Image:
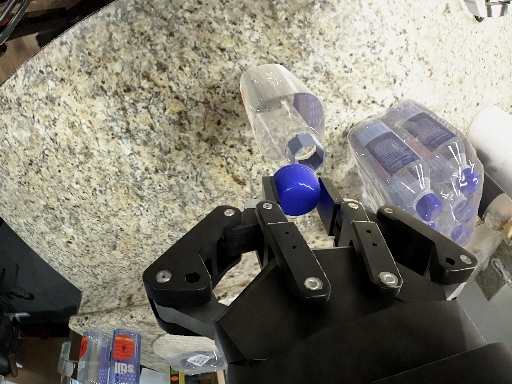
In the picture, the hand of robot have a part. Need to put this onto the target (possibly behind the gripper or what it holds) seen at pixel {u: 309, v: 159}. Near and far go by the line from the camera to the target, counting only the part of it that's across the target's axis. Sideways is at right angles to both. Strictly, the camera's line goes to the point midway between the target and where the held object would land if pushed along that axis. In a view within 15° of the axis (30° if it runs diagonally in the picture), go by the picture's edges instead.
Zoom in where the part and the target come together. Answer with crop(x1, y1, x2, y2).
crop(210, 90, 360, 240)
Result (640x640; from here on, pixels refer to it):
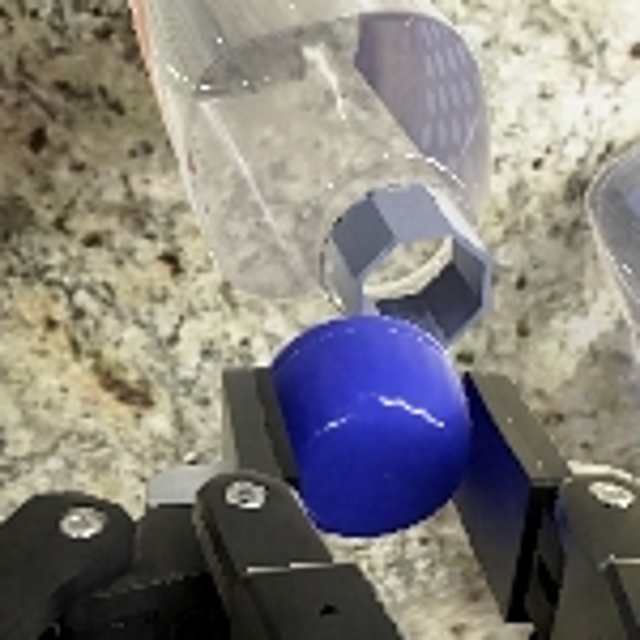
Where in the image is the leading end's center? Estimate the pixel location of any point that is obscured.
(355, 389)
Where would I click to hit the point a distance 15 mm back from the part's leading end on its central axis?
(370, 454)
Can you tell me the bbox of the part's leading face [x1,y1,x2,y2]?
[257, 309, 451, 461]
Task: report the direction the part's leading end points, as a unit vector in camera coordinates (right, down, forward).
[-0.04, -0.67, 0.74]
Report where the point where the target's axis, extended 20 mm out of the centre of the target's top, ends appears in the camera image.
(462, 363)
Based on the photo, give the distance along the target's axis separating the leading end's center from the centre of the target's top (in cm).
1.79
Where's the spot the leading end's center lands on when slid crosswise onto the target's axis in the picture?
(458, 355)
